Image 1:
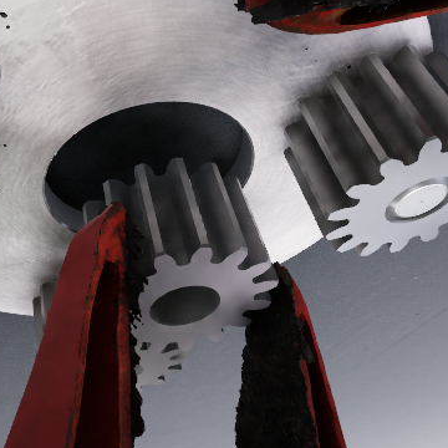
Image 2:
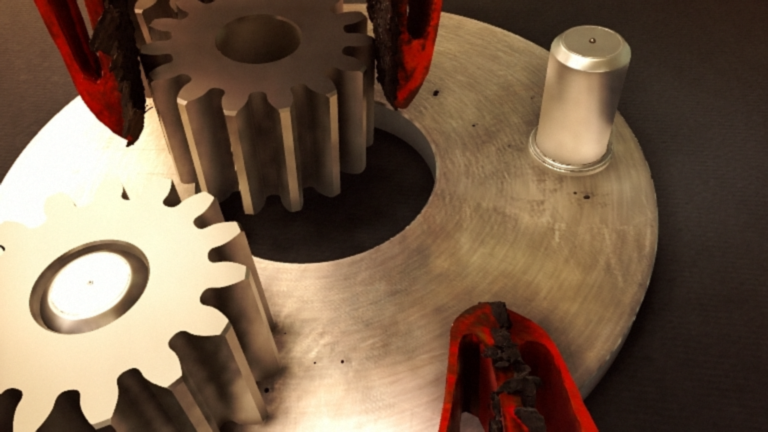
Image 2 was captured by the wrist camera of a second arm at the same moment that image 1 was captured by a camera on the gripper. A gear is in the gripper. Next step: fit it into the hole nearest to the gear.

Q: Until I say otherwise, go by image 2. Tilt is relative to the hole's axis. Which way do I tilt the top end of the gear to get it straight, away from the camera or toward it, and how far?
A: Away from the camera, 3 degrees

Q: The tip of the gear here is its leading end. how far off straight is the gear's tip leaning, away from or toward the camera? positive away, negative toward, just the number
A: +3°

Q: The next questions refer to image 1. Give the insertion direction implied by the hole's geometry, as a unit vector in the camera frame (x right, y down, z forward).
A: [-0.21, -0.75, 0.62]

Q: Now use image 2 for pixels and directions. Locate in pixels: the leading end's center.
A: (273, 140)

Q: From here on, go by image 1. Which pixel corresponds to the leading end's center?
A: (163, 218)

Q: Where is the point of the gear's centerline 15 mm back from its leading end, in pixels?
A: (175, 267)

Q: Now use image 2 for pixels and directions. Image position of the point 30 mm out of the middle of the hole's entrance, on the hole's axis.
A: (294, 44)

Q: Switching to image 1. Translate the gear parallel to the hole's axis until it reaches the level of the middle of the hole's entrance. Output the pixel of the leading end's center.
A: (159, 205)

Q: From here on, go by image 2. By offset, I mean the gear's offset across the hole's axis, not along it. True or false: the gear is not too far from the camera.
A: False

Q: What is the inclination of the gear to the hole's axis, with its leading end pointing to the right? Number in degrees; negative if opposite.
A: -4

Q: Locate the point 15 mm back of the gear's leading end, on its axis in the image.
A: (265, 83)

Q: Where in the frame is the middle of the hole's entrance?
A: (316, 168)

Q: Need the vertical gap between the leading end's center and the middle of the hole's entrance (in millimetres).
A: 4

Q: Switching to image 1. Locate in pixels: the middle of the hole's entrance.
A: (151, 182)

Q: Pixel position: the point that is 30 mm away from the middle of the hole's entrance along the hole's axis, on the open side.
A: (180, 293)

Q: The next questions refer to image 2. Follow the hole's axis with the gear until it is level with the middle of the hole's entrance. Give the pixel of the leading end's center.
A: (276, 156)
